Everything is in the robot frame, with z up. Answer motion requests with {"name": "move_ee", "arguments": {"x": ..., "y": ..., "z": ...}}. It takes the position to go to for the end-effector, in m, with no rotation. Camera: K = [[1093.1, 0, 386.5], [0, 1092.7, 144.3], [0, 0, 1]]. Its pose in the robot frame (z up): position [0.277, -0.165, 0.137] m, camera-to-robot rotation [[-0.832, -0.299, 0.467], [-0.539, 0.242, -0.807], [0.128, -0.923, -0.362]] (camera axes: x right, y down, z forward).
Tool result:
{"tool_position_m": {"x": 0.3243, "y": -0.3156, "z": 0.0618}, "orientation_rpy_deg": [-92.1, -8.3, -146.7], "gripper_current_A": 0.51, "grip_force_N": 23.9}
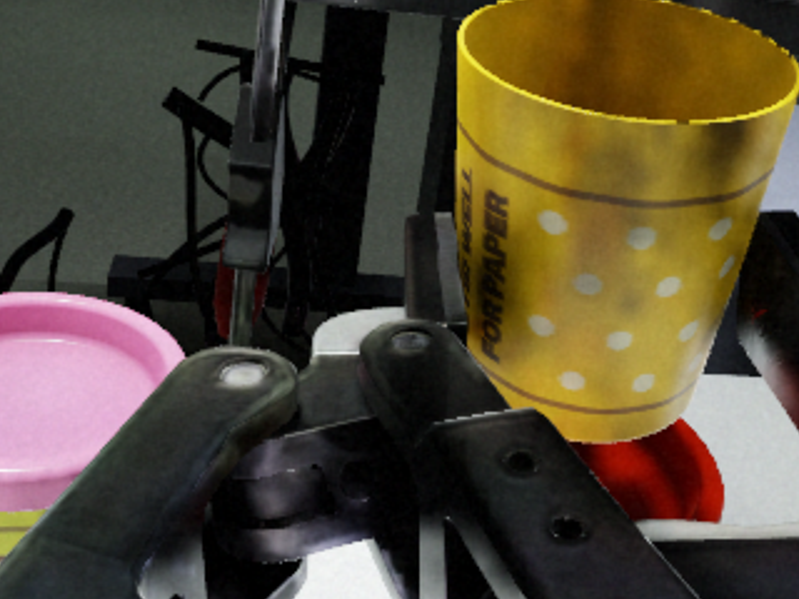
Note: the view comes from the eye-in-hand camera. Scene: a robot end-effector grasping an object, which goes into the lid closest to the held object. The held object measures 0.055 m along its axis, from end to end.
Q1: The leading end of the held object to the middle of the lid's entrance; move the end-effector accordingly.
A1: {"name": "move_ee", "arguments": {"x": 0.3214, "y": -0.3088, "z": 0.0519}}
